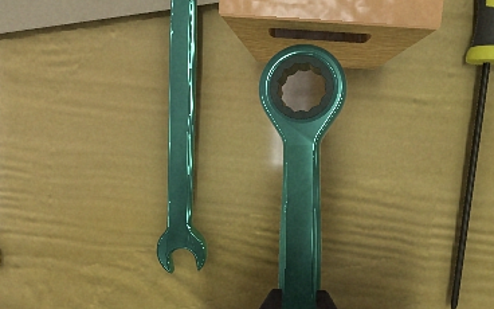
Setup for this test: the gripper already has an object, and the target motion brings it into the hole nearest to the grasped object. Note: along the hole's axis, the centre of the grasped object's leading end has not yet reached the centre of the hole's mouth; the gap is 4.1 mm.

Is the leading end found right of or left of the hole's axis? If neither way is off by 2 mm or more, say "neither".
left
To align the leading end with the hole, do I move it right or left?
right
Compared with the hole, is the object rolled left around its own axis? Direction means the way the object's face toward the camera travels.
yes
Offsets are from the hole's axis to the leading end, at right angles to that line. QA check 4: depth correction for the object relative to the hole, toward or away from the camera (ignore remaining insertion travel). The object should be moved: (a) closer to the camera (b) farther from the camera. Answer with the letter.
b
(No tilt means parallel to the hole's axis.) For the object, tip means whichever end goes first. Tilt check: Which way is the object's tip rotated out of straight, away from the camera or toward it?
The tip is rotated 8° away from the camera.
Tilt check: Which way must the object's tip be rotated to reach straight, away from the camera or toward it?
The tip must be rotated 8° toward the camera.
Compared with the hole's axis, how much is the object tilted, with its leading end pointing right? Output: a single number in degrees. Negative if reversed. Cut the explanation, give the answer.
-4
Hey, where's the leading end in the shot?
[303, 46]
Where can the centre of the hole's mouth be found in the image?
[318, 35]
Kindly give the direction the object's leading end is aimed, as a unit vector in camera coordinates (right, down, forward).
[0.02, -1.00, 0.02]
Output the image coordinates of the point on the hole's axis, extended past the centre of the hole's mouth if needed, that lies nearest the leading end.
[317, 49]
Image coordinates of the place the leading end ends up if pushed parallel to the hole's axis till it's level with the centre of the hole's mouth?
[304, 32]
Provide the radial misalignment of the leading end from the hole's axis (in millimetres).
5
